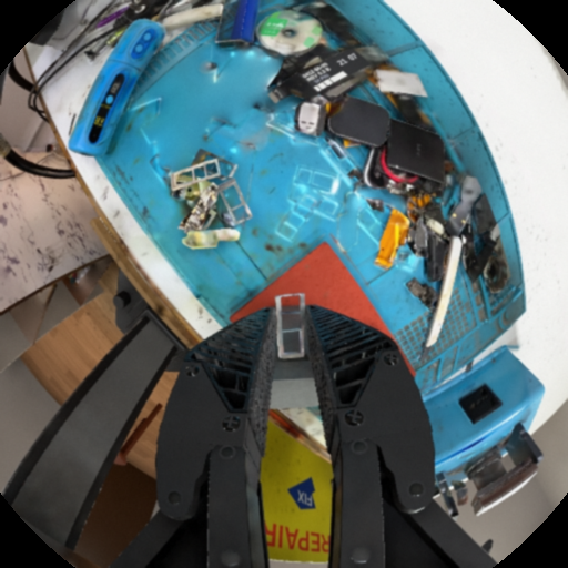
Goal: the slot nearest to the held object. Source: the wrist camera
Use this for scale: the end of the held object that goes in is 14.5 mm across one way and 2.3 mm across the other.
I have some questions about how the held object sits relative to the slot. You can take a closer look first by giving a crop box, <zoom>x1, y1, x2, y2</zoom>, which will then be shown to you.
<zoom>230, 250, 350, 370</zoom>
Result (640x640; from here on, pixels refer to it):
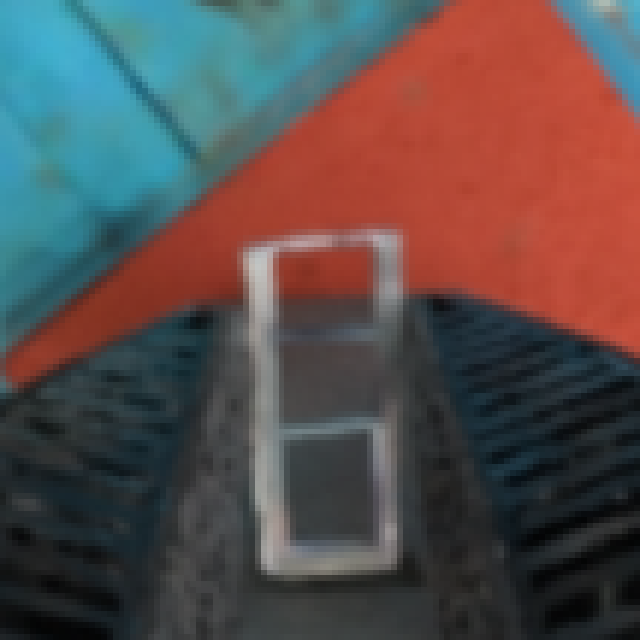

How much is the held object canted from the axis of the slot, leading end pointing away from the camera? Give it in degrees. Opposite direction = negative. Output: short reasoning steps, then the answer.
If it were straight, the held object would be seen about 52° from end-on
It's seen about 56° from end-on
Its tail end leans 56 - 52 = 4° further from the camera, so its leading end points nearer to the camera
So: -4
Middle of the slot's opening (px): (333, 572)
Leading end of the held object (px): (330, 570)
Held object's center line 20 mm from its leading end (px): (325, 398)
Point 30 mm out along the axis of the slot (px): (327, 320)
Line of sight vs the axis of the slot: 52°
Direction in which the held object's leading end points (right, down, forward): [0.04, 0.96, 0.29]
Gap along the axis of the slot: 2.1 mm
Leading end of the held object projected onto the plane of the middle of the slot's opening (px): (330, 586)
